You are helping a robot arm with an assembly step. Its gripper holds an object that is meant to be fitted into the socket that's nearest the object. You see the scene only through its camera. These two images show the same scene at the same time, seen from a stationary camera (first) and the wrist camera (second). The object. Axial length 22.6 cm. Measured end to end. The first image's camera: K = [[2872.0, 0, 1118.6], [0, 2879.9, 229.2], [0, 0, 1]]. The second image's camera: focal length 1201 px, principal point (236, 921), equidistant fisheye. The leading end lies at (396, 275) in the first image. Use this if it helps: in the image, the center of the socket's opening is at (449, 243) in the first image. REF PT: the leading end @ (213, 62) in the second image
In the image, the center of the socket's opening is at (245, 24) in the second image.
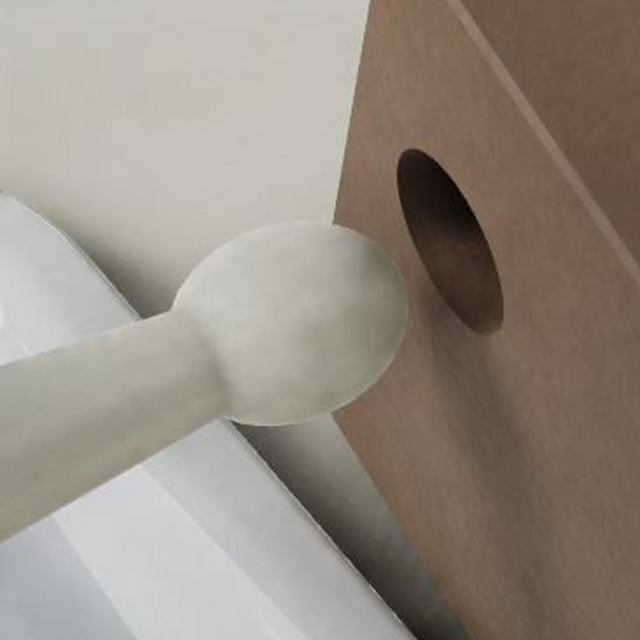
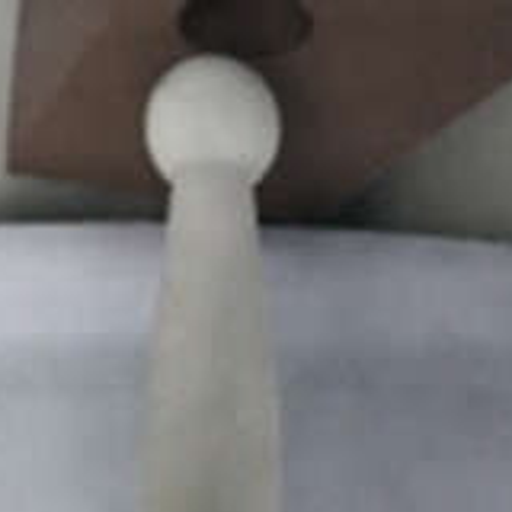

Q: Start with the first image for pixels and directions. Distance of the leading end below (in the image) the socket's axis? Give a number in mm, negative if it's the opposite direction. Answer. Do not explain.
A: +0.7
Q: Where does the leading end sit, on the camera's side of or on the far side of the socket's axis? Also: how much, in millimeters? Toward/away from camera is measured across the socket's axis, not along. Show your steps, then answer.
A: The first image: leading end at (396, 275), socket at (449, 243)
The second image: leading end at (213, 62), socket at (245, 24)
Let g be the gap along the axis, d the offset away from the first image's camera, and s the offset downward in the first image
s ≈ 0.7 mm
In the first image it looks 4.7 mm out along the axis: 0.94 g + 0.34 d = 4.7
In the second image it looks -3.7 mm across the axis (right is positive): -0.77 d + 0.64 s = -3.7
Solving: g = 3.1 mm, d = 5.4 mm
Answer: 5.4 mm to the far side
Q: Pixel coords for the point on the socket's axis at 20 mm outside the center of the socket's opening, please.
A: (210, 346)
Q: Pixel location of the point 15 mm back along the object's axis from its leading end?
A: (221, 352)
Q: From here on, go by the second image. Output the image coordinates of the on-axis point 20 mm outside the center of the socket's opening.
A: (244, 163)
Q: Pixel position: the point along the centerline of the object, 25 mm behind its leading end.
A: (212, 241)
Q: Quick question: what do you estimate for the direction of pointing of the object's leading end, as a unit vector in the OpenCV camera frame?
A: [0.00, -0.99, -0.12]
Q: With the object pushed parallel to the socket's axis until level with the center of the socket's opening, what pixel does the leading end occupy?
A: (213, 43)
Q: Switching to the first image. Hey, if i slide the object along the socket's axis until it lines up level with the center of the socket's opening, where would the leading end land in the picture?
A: (431, 260)
